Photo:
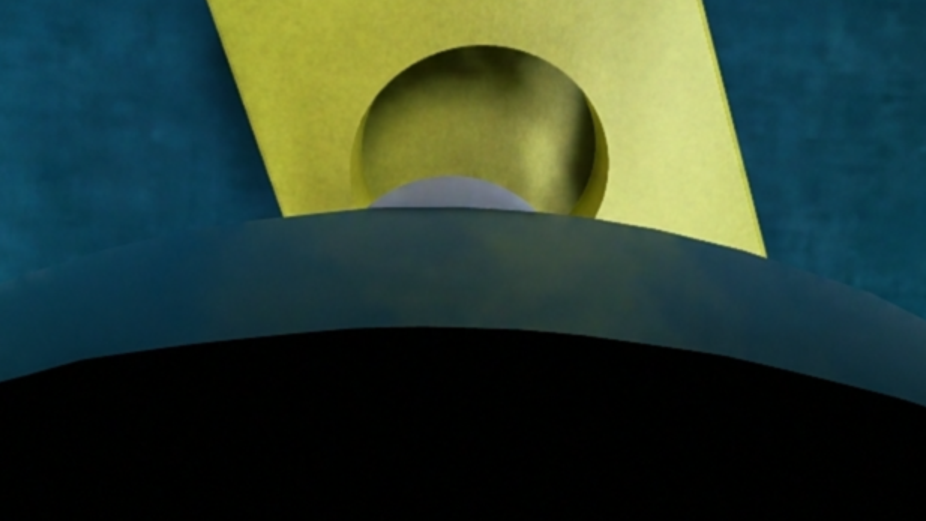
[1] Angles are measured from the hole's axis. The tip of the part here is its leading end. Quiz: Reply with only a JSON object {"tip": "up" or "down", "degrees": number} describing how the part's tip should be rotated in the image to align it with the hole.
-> {"tip": "up", "degrees": 6.5}
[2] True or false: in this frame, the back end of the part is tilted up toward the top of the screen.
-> True
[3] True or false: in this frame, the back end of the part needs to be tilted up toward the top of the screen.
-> False
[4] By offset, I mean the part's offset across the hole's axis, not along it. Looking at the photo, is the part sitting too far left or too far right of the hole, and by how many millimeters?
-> Too far left, 6.6 mm
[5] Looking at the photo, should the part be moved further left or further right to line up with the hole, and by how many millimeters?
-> Further right, 6.6 mm
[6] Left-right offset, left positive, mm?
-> 6.6 mm
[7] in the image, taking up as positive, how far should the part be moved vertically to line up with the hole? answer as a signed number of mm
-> +23.0 mm
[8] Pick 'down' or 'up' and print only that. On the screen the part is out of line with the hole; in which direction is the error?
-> down
